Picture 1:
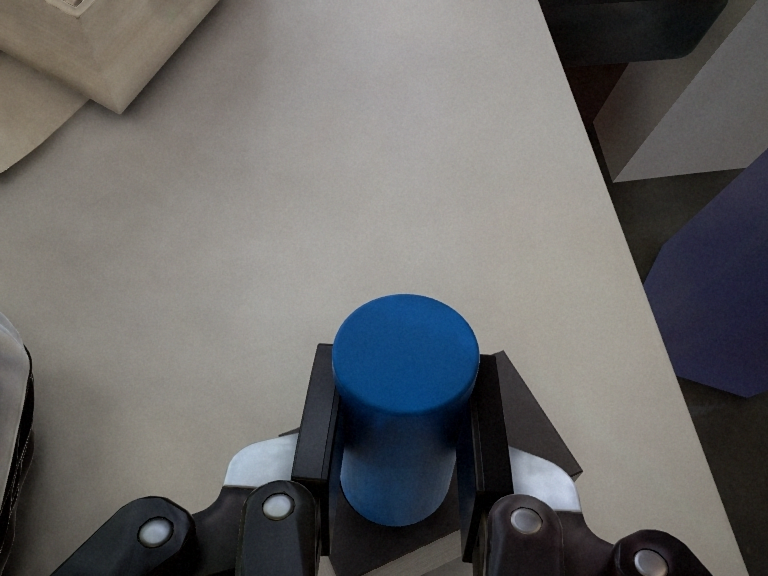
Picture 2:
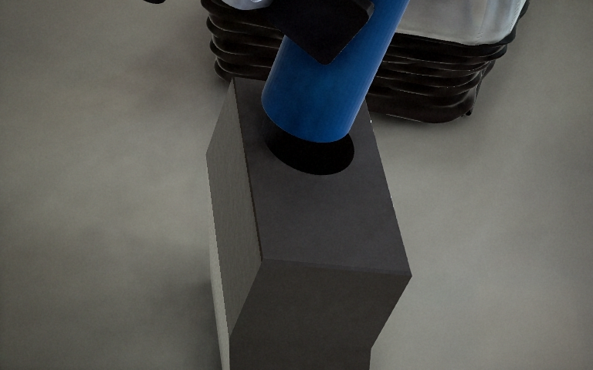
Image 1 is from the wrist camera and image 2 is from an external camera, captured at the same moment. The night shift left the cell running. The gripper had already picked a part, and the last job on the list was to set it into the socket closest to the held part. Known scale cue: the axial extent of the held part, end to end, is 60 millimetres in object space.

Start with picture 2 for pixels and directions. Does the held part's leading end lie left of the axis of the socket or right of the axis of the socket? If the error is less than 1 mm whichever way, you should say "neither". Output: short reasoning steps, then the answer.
Leading end at [305, 111], socket at [308, 139]
Gap along the axis ≈ 9.0 mm
Pushed straight in, it lands at [296, 133]
Its miss has a component of 12.9 px left
Scale that way ≈ 3.27 px/mm
Offset = 12.9 / 3.27 = 3.9 mm
So: left
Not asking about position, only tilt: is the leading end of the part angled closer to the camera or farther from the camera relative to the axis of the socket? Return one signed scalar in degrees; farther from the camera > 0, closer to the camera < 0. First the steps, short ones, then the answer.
Leading end at [305, 111]
10 mm back along its center line: [316, 86]
If it were straight, that would be at [315, 87]
The difference has a component of 1.5 px farther from the camera
At about 2.05 px/mm, that's 1.5 / 2.05 = 0.7 mm
Its rear end leans asin(0.7 / 10) = 4° that way, so its leading end points closer to the camera
So: -4
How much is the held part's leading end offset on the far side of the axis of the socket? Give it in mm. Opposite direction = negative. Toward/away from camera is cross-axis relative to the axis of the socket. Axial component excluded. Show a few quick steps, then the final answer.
Picture 2: leading end at [305, 111], socket at [308, 139]
Picture 1: leading end at [395, 473], socket at [393, 472]
Let g be the gap along the axis, d the offset away from picture 2's camera, and s the offset to the right in picture 2
s ≈ -3.9 mm
In picture 2 it looks 7.3 mm out along the axis: 0.77 g + 0.64 d = 7.3
In picture 1 it looks 0.6 mm across the axis (right is positive): -0.96 d - 0.29 s = 0.6
Solving: g = 9.0 mm, d = 0.6 mm
So: +0.6
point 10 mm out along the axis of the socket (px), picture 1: [397, 458]
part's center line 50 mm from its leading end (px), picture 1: [404, 375]
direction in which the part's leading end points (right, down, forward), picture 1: [-0.02, 0.62, 0.78]
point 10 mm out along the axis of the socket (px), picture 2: [318, 115]
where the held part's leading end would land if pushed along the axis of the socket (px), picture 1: [391, 486]
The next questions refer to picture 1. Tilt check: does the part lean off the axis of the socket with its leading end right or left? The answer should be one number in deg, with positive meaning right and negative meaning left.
+4
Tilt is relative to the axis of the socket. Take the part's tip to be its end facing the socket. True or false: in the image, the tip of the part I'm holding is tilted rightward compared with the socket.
True
